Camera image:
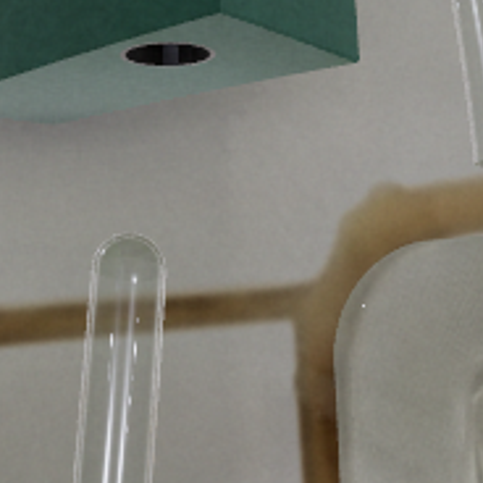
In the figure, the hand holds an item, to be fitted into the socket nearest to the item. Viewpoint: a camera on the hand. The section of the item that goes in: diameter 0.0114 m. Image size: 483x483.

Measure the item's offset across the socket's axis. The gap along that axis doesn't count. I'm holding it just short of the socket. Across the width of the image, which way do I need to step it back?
To the right.
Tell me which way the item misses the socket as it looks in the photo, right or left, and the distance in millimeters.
Left, 6.1 millimeters
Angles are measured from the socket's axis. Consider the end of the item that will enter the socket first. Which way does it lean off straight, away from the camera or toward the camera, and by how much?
Away from the camera, 18°
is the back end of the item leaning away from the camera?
no
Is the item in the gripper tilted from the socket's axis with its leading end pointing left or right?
Right
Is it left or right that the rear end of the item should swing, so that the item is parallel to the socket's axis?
Right
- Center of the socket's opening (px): (167,55)
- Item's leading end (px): (131,235)
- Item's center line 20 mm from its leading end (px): (121,361)
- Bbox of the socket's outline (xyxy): [125, 43, 210, 65]
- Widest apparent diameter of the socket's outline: 86 px
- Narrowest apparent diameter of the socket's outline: 22 px
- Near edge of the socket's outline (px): (168,43)
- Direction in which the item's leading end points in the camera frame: [0.08, -0.96, 0.28]
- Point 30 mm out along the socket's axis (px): (170,241)
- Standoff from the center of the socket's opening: 29.1 mm
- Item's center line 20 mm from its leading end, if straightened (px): (132,364)
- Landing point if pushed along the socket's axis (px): (129,52)
